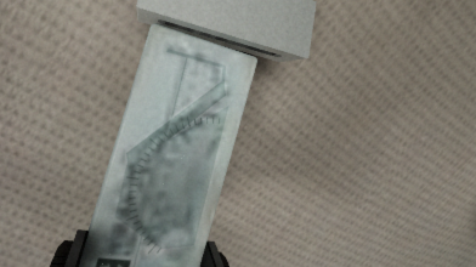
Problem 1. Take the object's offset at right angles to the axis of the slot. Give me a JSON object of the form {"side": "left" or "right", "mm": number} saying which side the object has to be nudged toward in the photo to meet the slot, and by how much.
{"side": "right", "mm": 9.6}
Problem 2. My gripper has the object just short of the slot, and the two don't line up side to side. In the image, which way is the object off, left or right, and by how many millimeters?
Left, 9.6 mm
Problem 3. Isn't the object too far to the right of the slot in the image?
No
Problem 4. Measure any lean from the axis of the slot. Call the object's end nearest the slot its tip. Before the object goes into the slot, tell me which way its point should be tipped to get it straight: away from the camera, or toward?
Away
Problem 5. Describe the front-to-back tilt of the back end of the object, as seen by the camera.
Leaning away from the camera
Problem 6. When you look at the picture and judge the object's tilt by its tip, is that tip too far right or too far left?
The tip is too far right.
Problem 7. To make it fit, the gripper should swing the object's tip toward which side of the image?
Left
